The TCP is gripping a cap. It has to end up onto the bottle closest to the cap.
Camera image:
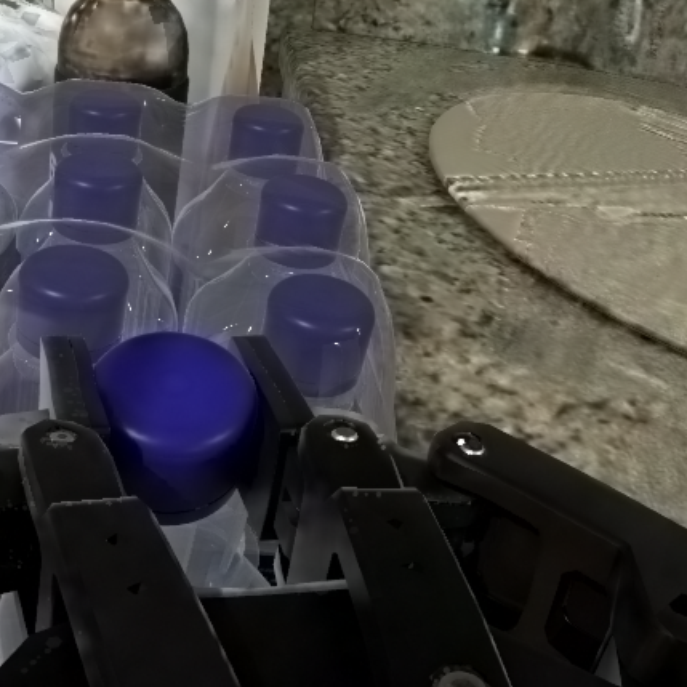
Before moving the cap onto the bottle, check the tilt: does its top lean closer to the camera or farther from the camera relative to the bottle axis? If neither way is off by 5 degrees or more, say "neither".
Closer
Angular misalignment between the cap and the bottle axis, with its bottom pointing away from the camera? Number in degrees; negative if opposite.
+9
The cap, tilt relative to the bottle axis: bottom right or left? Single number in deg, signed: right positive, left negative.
0
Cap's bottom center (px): (161, 460)
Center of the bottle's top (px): (194, 478)
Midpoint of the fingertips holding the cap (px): (150, 385)
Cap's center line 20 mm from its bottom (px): (174, 384)
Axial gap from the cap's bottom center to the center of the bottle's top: 4.6 mm
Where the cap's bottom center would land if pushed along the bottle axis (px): (157, 479)
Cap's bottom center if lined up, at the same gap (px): (198, 460)
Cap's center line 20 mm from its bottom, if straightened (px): (177, 372)
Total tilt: 9 degrees
